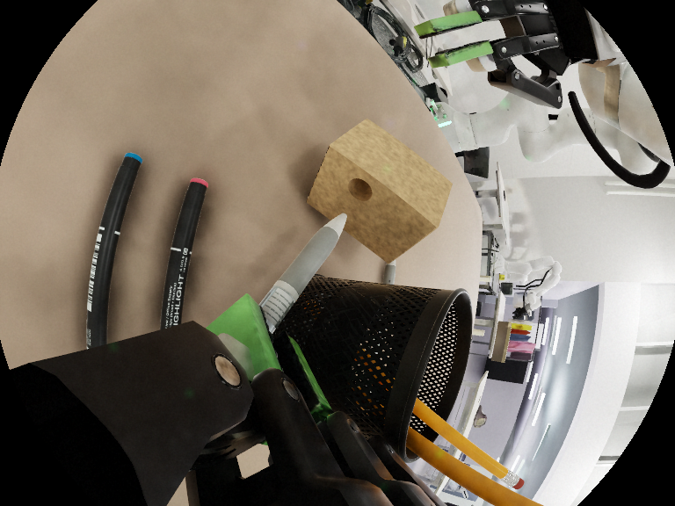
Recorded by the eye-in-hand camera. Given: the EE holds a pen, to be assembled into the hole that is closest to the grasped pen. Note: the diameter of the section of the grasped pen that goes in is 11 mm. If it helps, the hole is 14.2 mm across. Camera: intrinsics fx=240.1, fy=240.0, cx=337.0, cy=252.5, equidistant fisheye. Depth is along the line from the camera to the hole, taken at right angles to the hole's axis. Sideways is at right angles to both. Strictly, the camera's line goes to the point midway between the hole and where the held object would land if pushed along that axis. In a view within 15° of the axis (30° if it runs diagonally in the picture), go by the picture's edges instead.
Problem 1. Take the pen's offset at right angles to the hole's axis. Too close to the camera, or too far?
Too far.
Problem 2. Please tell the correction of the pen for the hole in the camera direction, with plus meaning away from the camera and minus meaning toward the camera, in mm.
-7.5 mm
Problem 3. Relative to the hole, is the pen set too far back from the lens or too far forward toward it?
Too far back from the lens, 7.5 mm.
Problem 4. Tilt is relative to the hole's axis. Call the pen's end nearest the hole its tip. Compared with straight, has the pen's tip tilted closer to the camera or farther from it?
Farther from the camera.
